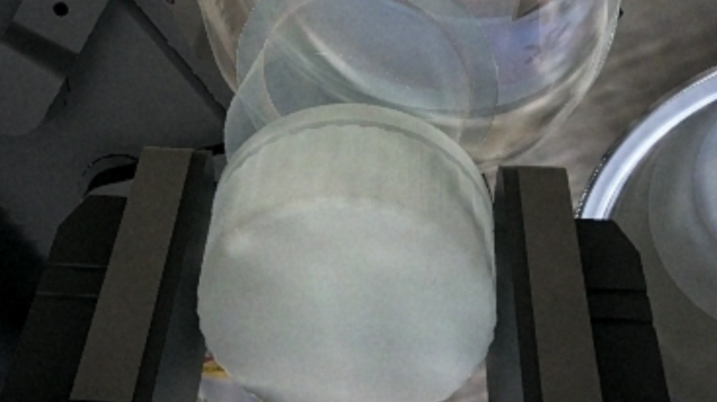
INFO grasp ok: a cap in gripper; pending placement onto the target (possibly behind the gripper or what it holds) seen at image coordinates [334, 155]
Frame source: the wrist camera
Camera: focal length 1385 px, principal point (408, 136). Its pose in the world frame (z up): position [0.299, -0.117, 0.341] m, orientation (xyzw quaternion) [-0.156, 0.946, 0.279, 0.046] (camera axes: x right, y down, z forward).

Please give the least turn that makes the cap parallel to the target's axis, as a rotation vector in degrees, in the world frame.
[-1, 9, 0]
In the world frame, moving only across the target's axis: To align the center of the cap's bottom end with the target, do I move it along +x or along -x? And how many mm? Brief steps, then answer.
Move right ≈ -4.6 mm, along [-1.00, 0.05, 0.00]
Move to the far side ≈ -5.2 mm, along [0.05, 1.00, 0.00]
x: -4.6 × -1.0 + -5.2 × 0.05 = 4.3 mm
Final answer: 4.3 mm +x
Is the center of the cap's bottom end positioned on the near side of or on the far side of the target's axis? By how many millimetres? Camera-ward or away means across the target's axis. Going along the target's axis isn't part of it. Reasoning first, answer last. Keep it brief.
Leading end at (352, 223), target at (334, 155)
Gap along the axis ≈ 3.5 mm
Pushed straight on, it lands at (359, 206)
Its miss has a component of 38.5 px to the far side
Scale that way ≈ 7.45 px/mm
Offset = 38.5 / 7.45 = 5.2 mm
Final answer: 5.2 mm to the far side
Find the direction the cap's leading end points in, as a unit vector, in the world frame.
[0.15, 0.02, -0.99]
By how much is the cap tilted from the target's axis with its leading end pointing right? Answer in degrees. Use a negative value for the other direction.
-9
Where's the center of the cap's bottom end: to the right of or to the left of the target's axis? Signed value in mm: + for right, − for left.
4.6
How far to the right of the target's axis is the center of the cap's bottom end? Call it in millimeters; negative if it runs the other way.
4.6
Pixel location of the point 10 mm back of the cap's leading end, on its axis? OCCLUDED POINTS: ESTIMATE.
(347, 282)
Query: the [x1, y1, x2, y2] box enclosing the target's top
[223, 52, 448, 248]
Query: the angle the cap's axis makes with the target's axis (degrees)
9
